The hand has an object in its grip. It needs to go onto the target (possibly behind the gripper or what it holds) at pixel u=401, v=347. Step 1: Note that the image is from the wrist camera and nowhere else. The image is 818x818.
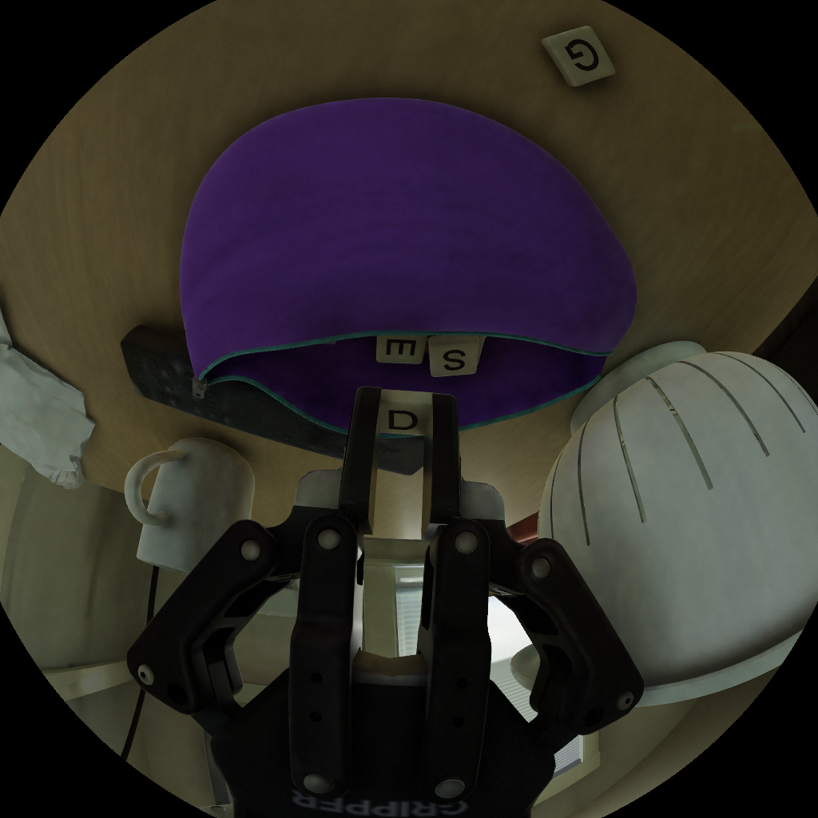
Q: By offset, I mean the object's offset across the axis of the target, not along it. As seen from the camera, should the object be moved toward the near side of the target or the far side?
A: far

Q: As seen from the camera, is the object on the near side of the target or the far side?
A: near

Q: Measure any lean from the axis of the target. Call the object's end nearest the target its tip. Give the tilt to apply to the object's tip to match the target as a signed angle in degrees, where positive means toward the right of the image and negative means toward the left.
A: -5°

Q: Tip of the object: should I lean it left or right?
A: Left.

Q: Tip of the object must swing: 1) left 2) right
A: 1
